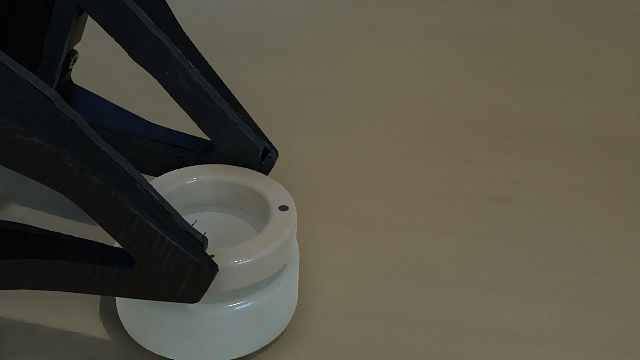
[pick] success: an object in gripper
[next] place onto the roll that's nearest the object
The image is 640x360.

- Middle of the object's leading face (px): (212,238)
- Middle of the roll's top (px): (206,245)
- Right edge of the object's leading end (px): (295,234)
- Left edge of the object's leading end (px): (128,241)
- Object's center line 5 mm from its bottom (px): (212,221)
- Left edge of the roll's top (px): (111,250)
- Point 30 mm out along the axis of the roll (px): (201,138)
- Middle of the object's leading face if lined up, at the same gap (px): (205,236)
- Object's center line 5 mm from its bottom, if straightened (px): (212,221)
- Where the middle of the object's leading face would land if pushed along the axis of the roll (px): (213,247)

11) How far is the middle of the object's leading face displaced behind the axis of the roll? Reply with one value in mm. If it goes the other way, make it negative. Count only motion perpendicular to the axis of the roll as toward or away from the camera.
-0.7

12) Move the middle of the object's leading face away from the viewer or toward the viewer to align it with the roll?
Away
